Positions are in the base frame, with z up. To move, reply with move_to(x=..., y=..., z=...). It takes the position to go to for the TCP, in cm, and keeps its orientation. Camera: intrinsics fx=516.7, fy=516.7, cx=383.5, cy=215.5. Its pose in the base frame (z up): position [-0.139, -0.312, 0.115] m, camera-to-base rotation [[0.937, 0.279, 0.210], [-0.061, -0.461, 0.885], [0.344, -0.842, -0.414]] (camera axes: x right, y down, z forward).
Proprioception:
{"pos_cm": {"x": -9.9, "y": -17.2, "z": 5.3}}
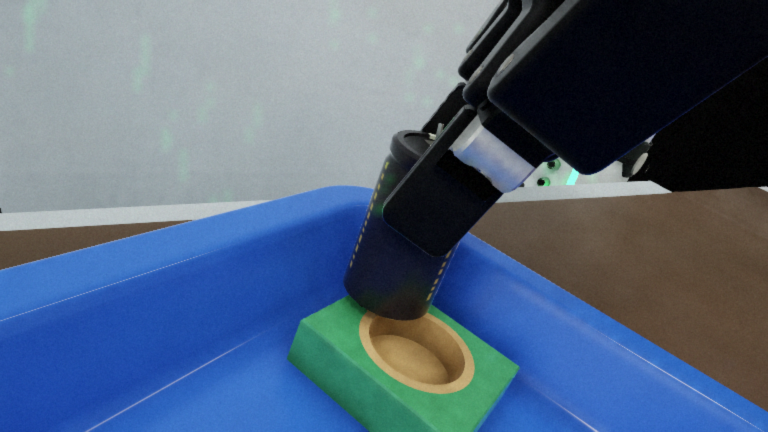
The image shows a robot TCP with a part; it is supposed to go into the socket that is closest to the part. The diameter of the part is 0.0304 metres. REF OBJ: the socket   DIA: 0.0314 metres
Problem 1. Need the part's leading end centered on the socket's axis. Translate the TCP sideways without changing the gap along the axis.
move_to(x=-8.9, y=-19.1, z=5.3)
